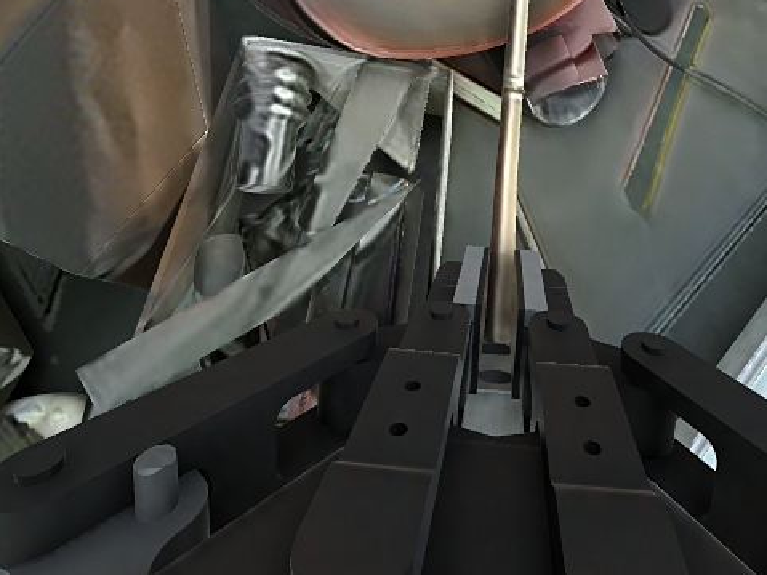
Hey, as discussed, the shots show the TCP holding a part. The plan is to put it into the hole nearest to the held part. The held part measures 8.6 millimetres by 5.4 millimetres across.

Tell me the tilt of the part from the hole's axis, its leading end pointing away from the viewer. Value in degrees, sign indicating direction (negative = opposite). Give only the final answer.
-4
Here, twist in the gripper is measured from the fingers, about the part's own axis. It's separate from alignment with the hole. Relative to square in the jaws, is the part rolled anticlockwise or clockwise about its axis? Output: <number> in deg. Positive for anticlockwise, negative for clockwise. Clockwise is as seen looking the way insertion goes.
+7
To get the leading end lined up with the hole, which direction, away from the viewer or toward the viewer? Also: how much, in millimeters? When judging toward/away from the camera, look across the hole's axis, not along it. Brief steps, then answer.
Leading end at (497, 341), hole at (491, 349)
Gap along the axis ≈ 2.7 mm
Pushed straight in, it lands at (496, 351)
Its miss has a component of 2.0 px toward the viewer
Scale that way ≈ 1.12 px/mm
Offset = 2.0 / 1.12 = 1.8 mm
Answer: Away, 1.8 mm
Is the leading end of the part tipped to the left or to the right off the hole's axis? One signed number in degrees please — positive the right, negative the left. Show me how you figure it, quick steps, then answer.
Leading end at (497, 341)
50 mm back along its center line: (508, 168)
If it were straight, that would be at (508, 167)
The difference has a component of 0.1 px to the right
At about 3.33 px/mm, that's 0.1 / 3.33 = 0.0 mm
Its tail end leans asin(0.0 / 50) = 0° that way
Answer: 0
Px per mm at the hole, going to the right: 3.4
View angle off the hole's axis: 73 degrees
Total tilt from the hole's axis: 4 degrees
